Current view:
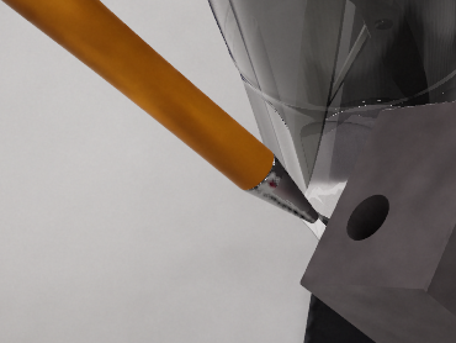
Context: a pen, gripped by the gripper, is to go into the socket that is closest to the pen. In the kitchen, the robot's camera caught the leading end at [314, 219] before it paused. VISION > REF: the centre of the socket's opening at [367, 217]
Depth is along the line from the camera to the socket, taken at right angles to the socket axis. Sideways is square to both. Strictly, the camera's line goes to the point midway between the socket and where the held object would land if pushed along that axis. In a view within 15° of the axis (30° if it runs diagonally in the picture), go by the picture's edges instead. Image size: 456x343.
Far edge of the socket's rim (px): [355, 207]
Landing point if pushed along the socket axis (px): [350, 248]
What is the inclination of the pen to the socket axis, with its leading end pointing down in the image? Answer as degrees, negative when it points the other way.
0
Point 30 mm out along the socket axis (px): [275, 138]
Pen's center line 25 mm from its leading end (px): [232, 151]
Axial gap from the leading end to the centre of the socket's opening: 11.8 mm
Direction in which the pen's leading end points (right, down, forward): [0.67, 0.55, 0.49]
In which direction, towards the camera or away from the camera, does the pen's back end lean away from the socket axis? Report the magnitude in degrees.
1° away
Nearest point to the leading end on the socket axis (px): [332, 187]
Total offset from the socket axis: 7.9 mm
